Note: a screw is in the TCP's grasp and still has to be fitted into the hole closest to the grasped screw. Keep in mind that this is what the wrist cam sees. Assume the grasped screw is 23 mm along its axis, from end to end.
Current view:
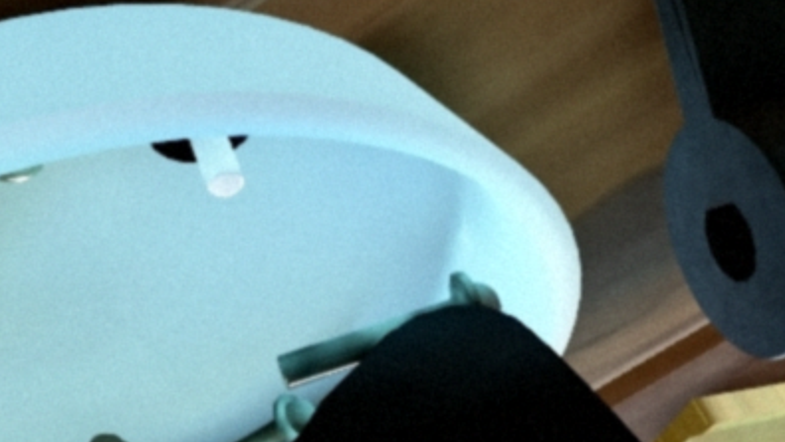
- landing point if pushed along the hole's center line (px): (725, 224)
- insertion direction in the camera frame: [0.92, -0.31, 0.22]
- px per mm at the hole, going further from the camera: 4.7
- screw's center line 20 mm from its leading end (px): (309, 364)
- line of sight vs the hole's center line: 61°
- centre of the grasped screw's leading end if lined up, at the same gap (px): (503, 317)
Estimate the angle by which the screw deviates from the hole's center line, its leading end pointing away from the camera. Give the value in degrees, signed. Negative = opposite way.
1
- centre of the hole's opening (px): (729, 240)
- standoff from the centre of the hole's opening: 26.5 mm
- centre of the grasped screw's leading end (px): (498, 300)
